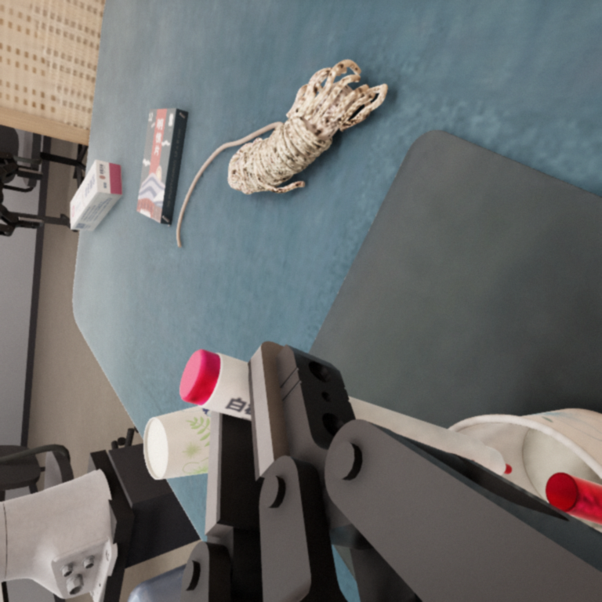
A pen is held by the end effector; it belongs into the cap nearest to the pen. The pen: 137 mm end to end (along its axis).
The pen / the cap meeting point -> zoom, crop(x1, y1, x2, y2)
crop(410, 400, 600, 590)
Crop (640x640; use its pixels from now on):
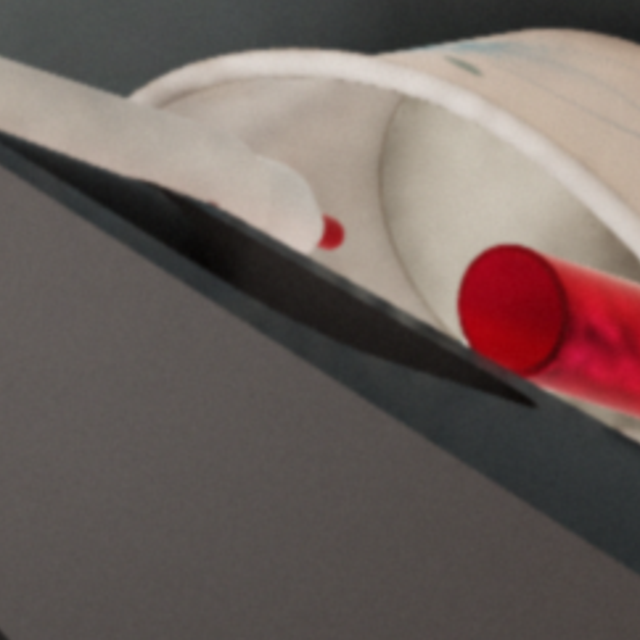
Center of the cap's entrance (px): (510,309)
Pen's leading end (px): (333,234)
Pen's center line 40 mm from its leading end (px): (116,168)
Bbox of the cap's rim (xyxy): [462, 251, 561, 368]
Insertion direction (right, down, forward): [0.91, 0.35, 0.22]
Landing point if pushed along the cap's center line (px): (524,297)
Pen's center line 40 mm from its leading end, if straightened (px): (48,140)

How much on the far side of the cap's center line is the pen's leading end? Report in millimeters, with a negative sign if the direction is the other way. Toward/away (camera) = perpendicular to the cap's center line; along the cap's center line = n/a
-1.7

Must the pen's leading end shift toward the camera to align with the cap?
No

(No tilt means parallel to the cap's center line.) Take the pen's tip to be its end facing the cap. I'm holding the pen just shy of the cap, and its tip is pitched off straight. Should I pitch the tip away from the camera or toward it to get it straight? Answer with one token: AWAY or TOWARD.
TOWARD

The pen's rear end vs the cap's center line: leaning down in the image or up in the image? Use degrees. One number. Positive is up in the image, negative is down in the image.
-0.9

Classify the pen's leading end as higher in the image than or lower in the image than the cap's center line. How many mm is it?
Higher, 1.9 mm

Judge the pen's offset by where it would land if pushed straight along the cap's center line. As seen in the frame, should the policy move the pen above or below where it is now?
Below
